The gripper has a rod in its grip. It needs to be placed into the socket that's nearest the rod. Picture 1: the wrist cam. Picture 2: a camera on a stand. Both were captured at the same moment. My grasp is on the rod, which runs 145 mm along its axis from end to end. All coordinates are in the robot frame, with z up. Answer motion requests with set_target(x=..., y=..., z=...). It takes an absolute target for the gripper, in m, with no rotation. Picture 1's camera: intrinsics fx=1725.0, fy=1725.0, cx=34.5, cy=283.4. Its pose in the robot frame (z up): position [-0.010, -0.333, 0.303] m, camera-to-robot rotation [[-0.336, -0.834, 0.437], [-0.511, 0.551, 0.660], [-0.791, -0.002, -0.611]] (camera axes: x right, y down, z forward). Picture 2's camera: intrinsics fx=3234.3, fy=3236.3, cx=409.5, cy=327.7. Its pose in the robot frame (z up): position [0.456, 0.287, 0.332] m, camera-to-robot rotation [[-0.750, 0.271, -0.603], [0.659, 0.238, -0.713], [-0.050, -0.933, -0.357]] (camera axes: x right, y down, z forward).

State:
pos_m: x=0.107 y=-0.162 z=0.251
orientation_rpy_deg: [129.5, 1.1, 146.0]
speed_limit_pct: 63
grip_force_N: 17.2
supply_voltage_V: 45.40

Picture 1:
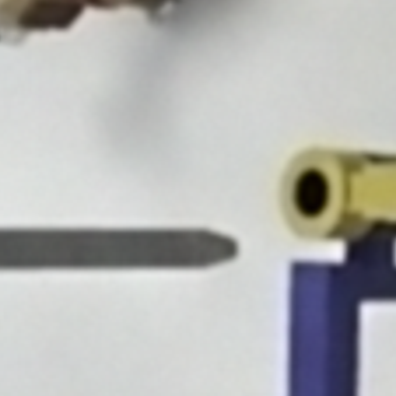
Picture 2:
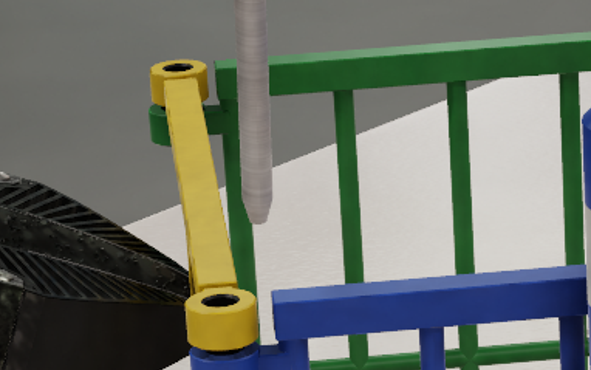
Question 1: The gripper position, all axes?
x=0.107 y=-0.162 z=0.251
